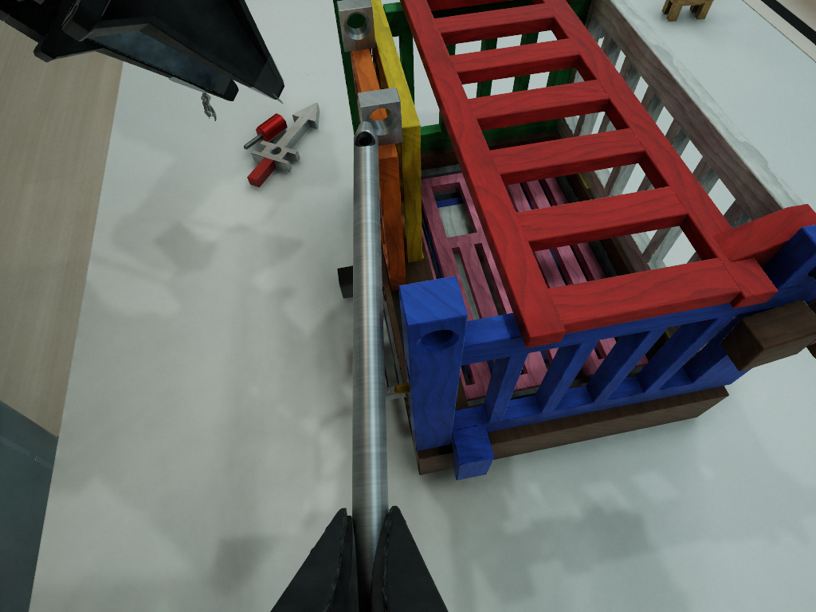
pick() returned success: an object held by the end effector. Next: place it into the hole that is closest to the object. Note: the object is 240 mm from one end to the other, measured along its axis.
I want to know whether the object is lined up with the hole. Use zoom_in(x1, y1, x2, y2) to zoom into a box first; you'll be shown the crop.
zoom_in(300, 80, 420, 200)
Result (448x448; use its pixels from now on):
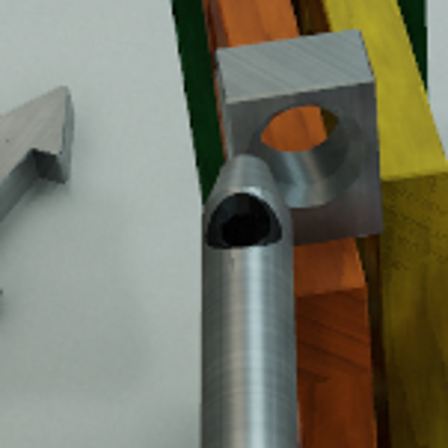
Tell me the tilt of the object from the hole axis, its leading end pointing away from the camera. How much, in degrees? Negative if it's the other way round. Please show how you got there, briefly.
Leading end at [245, 173]
30 mm back along its center line: [249, 434]
If it were straight, that would be at [297, 406]
The difference has a component of 18.8 px away from the camera
At about 9.09 px/mm, that's 18.8 / 9.09 = 2.1 mm
Its back end leans asin(2.1 / 30) = 4° that way, so its leading end points towards the camera
=> -4
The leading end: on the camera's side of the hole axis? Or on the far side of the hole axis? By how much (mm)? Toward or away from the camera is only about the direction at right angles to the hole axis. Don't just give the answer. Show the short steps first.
Leading end at [245, 173], hole at [306, 155]
Gap along the axis ≈ 7.4 mm
Pushed straight in, it lands at [234, 123]
Its miss has a component of 48.6 px towards the camera
Scale that way ≈ 9.35 px/mm
Offset = 48.6 / 9.35 = 5.2 mm
=> 5.2 mm to the camera's side
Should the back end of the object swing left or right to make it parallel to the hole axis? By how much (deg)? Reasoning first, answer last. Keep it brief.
Leading end at [245, 173]
30 mm back along its center line: [249, 434]
If it were straight, that would be at [297, 406]
The difference has a component of 54.7 px left
At about 12.28 px/mm, that's 54.7 / 12.28 = 4.5 mm
Its back end leans asin(4.5 / 30) = 9° that way, so its leading end points right
=> 9° right
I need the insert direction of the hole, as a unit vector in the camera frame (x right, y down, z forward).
[-0.19, -0.83, 0.53]
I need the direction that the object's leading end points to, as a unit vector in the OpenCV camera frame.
[-0.05, -0.89, 0.46]
